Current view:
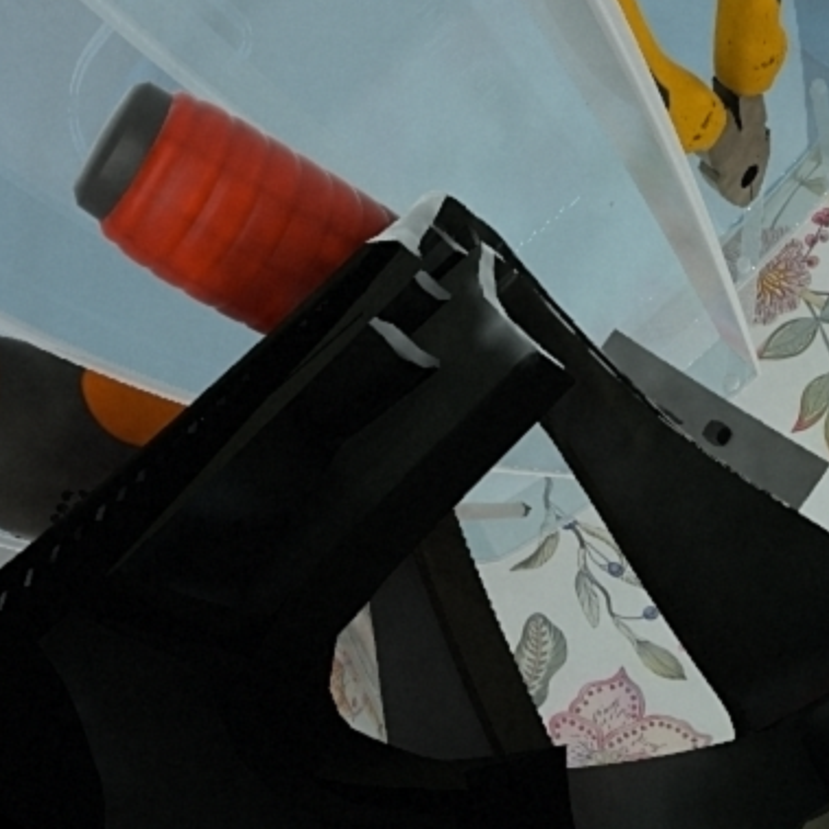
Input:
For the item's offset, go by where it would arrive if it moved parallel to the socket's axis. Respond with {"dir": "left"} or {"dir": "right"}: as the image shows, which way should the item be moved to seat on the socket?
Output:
{"dir": "right"}
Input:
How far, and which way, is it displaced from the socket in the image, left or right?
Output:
8.0 mm left
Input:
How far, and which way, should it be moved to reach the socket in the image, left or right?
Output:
8.0 mm right
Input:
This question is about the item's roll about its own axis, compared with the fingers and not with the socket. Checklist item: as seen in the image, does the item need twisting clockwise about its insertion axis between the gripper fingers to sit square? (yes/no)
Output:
Yes
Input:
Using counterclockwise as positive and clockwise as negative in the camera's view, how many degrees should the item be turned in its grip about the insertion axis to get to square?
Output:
-18°
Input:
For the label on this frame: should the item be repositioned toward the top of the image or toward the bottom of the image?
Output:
Bottom
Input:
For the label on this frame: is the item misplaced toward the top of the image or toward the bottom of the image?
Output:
Top
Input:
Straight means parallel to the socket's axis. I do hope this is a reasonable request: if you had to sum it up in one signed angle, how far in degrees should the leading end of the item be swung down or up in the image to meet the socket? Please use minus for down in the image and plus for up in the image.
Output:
+5°
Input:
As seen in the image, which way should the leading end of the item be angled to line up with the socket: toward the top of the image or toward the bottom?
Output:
top
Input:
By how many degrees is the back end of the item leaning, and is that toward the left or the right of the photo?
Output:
9°, toward the left.
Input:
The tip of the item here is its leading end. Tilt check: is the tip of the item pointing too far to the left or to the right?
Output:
right
